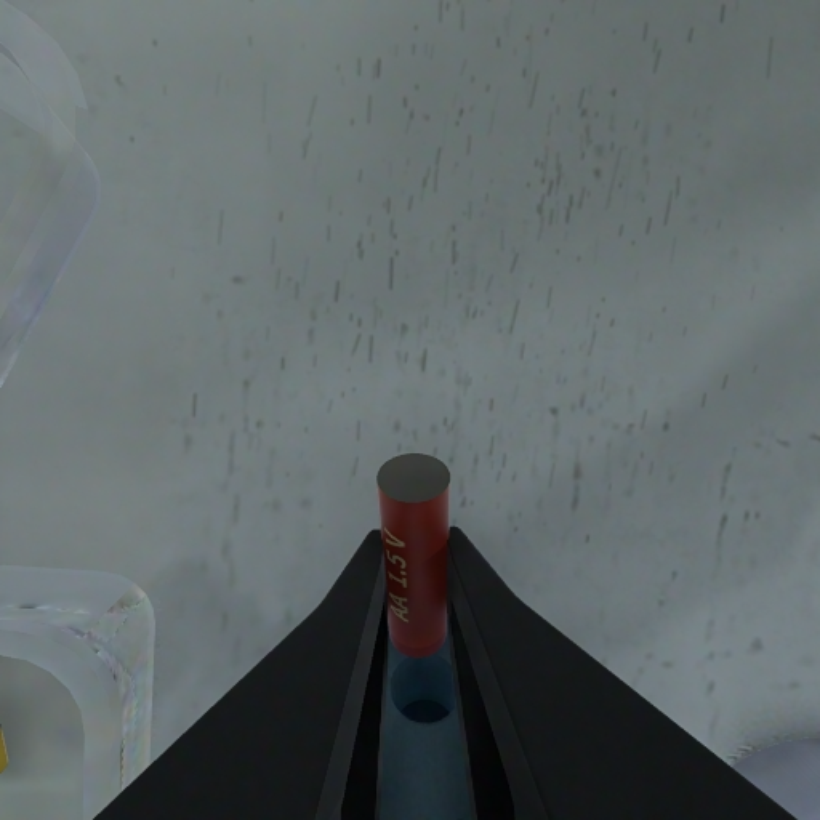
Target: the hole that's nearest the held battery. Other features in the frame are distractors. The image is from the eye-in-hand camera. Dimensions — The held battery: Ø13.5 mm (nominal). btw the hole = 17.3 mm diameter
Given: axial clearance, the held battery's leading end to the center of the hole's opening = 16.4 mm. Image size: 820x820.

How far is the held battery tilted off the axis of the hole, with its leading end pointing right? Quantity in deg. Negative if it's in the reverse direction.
1

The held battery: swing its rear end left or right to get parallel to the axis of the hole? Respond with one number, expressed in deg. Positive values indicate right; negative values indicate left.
1

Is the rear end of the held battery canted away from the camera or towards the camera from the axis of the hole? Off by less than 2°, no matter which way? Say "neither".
neither

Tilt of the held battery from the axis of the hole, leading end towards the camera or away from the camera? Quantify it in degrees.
0°

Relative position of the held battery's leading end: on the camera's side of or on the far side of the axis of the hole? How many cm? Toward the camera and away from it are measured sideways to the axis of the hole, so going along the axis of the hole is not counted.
0.39 cm to the far side

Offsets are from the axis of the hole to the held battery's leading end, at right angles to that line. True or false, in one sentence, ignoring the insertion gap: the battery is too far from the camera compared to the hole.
True, it is too far from the camera.

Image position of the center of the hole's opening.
(425, 686)

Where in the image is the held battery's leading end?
(418, 633)

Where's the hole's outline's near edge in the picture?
(425, 723)

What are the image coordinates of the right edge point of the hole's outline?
(460, 686)

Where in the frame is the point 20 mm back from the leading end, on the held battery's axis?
(416, 579)

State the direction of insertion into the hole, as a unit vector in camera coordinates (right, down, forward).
[0.02, 0.83, 0.56]

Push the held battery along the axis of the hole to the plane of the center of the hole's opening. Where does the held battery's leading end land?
(418, 670)

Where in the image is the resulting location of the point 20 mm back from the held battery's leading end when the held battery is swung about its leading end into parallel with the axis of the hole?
(417, 579)

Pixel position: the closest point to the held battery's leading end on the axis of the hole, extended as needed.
(425, 648)

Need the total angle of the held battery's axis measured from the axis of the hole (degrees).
1
